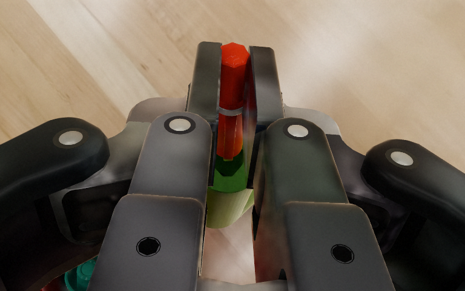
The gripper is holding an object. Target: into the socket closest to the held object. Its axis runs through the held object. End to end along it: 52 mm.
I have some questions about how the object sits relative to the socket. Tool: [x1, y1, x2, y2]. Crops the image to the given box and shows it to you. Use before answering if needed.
[160, 90, 280, 210]
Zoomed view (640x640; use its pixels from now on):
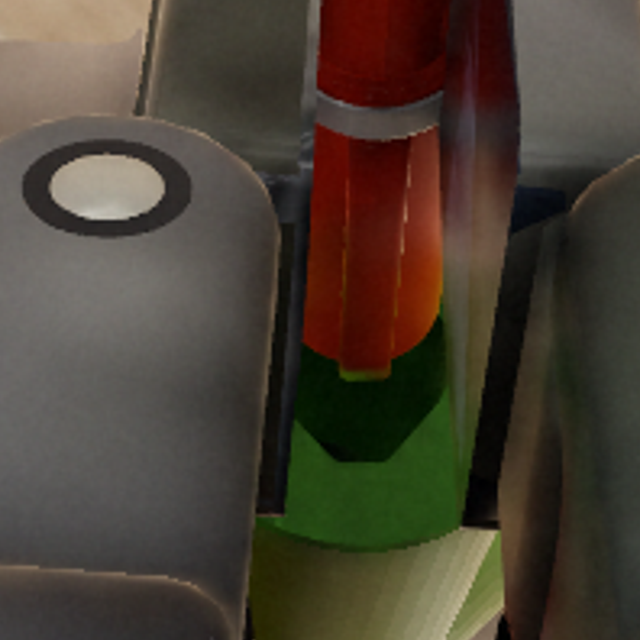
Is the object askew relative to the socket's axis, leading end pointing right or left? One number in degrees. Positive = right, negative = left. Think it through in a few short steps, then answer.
Leading end at (360, 304)
30 mm back along its center line: (376, 69)
If it were straight, that would be at (419, 70)
The difference has a component of 41.7 px left
At about 17.12 px/mm, that's 41.7 / 17.12 = 2.4 mm
Its back end leans asin(2.4 / 30) = 5° that way, so its leading end points right
Final answer: 5
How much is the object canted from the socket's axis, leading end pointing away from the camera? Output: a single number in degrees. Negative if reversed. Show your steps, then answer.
If it were straight, the object would be seen about 28° from end-on
It's seen about 27° from end-on
Its back end leans 28 - 27 = 1° towards the camera, so its leading end points away from the camera
Final answer: 1
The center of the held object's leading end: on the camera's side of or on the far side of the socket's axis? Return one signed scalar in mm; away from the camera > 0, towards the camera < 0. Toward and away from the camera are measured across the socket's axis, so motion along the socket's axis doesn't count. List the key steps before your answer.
Leading end at (360, 304), socket at (356, 363)
Gap along the axis ≈ 0.5 mm
Pushed straight in, it lands at (359, 307)
Its miss has a component of 54.9 px away from the camera
Scale that way ≈ 12.58 px/mm
Offset = 54.9 / 12.58 = 4.4 mm
Final answer: 4.4
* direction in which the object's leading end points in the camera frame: [-0.04, 0.46, 0.89]
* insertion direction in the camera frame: [-0.13, 0.46, 0.88]
